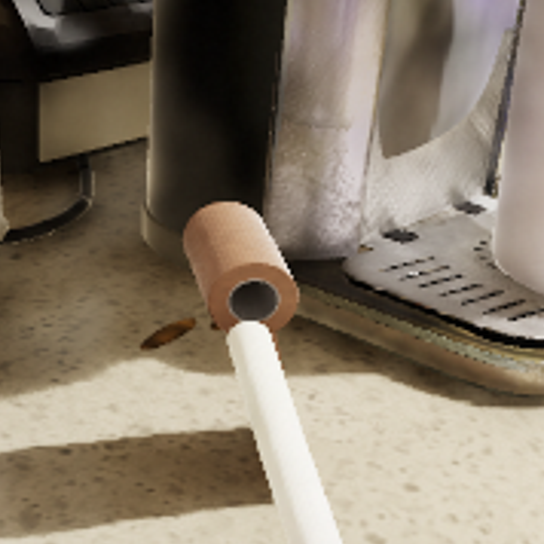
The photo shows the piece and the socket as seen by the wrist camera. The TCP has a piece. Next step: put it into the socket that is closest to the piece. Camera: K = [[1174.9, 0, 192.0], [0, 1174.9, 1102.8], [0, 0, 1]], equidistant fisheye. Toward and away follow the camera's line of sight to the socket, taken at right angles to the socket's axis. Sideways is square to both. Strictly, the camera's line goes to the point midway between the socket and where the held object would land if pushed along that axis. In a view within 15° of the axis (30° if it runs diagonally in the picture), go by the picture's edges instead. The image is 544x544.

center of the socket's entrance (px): (253, 301)
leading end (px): (247, 335)
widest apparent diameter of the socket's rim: 48 px
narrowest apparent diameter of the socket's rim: 39 px
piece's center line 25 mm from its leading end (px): (264, 396)
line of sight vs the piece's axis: 36 degrees
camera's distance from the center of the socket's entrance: 29.8 cm
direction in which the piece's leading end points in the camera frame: [-0.12, -0.94, 0.31]
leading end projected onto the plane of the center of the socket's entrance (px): (239, 316)
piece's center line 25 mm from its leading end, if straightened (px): (268, 386)
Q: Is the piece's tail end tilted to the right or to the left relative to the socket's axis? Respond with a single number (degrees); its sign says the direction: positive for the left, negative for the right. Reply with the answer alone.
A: 4
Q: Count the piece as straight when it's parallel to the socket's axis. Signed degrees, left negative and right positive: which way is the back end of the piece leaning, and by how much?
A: -4°
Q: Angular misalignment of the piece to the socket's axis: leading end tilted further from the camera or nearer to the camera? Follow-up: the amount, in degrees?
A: 5 degrees nearer
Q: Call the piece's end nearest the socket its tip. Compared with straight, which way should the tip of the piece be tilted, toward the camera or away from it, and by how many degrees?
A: Away from the camera, 5°
